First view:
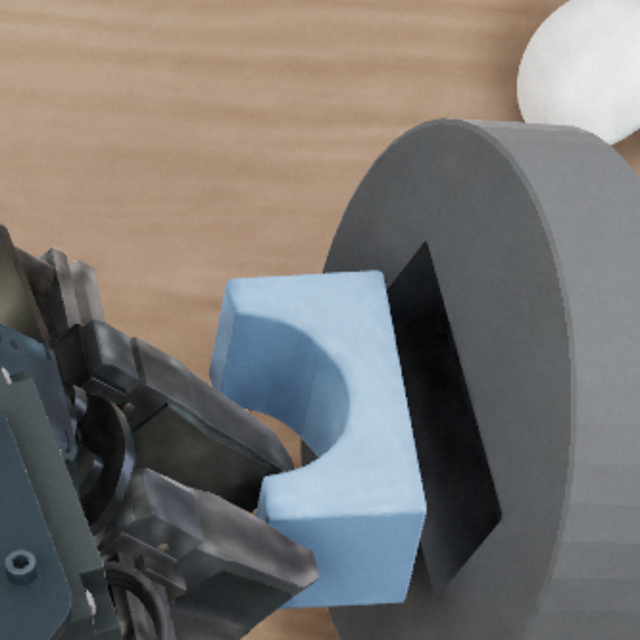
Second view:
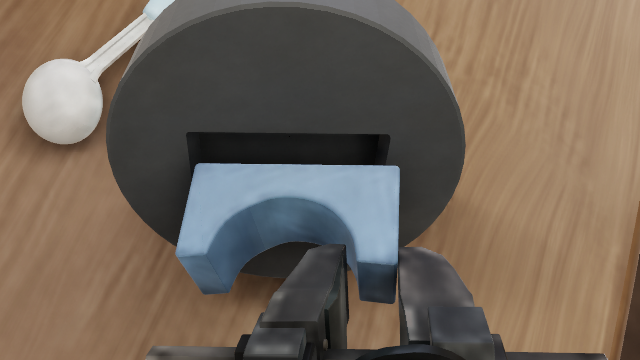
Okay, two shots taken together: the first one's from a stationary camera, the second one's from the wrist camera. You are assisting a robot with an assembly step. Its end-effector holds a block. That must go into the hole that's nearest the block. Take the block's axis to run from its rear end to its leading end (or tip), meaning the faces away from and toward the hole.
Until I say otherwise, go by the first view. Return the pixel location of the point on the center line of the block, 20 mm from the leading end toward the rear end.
(292, 436)
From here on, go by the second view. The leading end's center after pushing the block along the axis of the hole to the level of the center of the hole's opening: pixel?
(300, 170)
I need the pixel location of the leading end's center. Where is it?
(300, 189)
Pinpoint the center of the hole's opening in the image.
(287, 171)
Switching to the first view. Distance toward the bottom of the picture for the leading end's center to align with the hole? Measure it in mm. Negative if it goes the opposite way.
-3.5
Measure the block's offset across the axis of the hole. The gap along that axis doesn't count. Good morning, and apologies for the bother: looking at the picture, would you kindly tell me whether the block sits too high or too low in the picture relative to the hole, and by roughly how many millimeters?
Too low, by 3.5 mm
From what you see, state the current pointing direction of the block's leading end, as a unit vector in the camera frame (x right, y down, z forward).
[0.97, -0.01, 0.22]
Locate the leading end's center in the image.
(394, 435)
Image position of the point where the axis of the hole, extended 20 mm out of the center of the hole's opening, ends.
(338, 415)
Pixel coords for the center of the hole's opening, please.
(430, 418)
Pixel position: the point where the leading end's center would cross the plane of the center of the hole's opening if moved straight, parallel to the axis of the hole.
(436, 436)
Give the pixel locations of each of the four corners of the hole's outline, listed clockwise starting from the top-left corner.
(425, 234), (503, 516), (436, 603), (361, 324)
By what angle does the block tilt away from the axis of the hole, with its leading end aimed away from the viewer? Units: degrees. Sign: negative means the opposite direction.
-16
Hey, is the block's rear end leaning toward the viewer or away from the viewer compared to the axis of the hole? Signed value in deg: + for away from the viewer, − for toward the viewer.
16
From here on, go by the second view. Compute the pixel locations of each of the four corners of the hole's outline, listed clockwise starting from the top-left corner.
(181, 131), (390, 134), (380, 205), (195, 203)
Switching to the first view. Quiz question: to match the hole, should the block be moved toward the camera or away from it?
Away from it
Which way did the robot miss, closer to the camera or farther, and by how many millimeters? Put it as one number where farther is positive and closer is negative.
-2.4 mm
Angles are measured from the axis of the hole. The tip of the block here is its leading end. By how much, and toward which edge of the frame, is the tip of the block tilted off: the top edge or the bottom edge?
2° toward the top edge
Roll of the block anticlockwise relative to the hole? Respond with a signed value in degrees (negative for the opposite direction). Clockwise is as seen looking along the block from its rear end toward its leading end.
8
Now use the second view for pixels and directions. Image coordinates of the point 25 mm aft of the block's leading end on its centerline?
(289, 261)
